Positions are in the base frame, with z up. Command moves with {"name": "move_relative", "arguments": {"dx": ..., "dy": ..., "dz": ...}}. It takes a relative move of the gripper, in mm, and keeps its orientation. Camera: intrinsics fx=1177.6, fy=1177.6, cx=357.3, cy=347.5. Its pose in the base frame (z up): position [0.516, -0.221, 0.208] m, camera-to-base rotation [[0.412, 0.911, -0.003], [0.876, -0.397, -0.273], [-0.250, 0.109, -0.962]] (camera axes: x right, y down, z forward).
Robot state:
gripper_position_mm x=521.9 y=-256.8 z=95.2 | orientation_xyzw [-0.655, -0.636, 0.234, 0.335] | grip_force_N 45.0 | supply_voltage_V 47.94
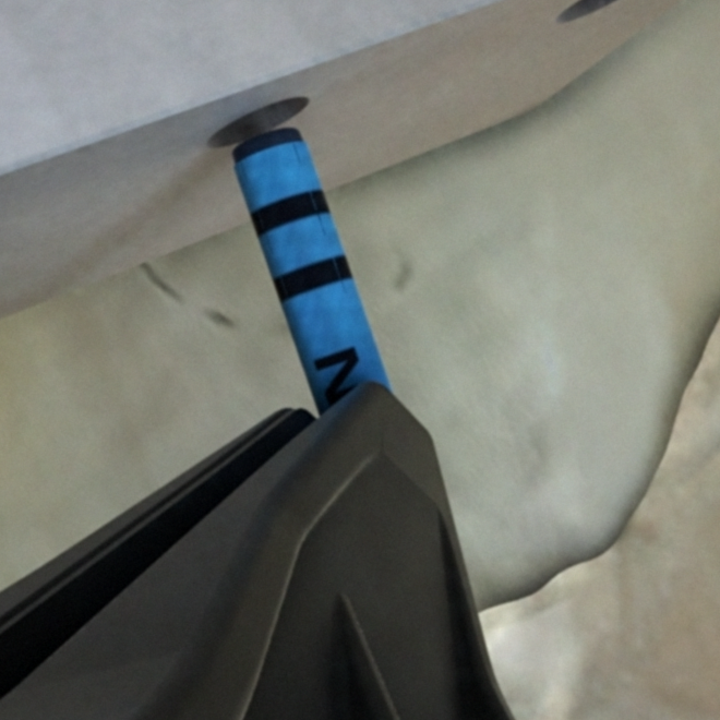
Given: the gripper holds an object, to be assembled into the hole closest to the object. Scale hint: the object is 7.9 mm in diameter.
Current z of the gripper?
95.2
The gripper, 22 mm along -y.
{"name": "move_relative", "arguments": {"dx": 0.0, "dy": -22.0, "dz": 0.0}}
